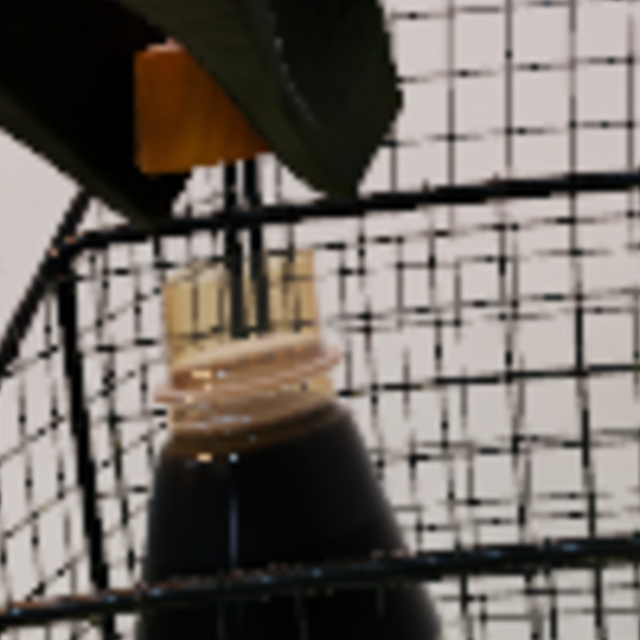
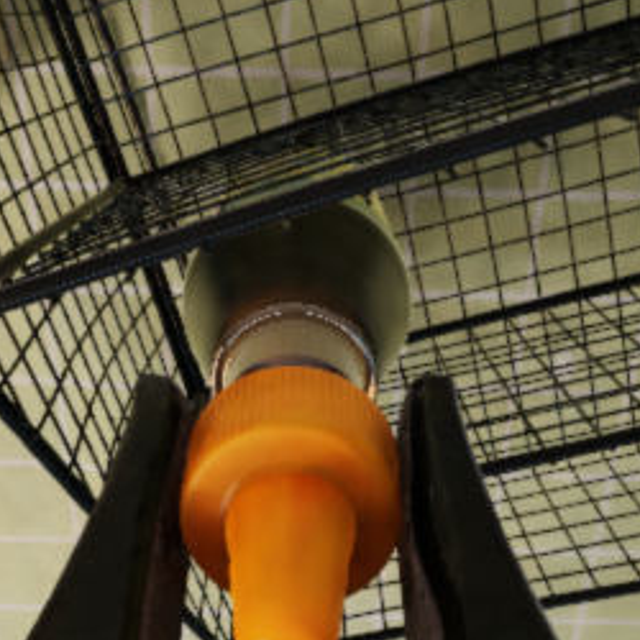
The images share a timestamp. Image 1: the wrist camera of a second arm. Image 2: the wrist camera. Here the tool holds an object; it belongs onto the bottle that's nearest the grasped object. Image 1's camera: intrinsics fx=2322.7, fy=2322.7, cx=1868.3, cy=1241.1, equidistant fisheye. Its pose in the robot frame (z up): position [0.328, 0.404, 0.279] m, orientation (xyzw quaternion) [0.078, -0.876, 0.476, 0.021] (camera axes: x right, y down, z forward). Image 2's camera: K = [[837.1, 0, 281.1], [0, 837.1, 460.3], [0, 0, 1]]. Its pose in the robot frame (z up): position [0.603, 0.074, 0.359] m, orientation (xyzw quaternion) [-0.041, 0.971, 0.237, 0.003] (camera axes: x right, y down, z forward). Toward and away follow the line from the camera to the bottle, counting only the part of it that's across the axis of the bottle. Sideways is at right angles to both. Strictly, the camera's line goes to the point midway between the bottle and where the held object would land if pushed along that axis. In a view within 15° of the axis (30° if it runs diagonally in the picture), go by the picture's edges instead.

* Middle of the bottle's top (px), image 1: (245, 353)
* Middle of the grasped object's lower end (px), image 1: (237, 151)
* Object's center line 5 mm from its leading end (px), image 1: (234, 119)
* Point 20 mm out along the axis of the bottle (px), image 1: (233, 226)
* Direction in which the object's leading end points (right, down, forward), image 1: [-0.11, 0.82, 0.56]
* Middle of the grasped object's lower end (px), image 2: (292, 460)
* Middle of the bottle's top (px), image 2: (293, 392)
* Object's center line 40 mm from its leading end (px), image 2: (286, 633)
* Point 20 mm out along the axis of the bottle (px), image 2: (292, 439)
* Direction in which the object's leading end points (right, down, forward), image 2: [0.03, -0.48, 0.88]
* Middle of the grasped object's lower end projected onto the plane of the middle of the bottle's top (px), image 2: (295, 382)
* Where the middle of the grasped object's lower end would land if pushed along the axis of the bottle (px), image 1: (254, 350)

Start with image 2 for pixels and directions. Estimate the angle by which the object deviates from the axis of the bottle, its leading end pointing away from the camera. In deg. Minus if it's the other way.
-1.0

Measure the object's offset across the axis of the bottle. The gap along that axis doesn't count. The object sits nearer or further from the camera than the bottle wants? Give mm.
Nearer, 2 mm.
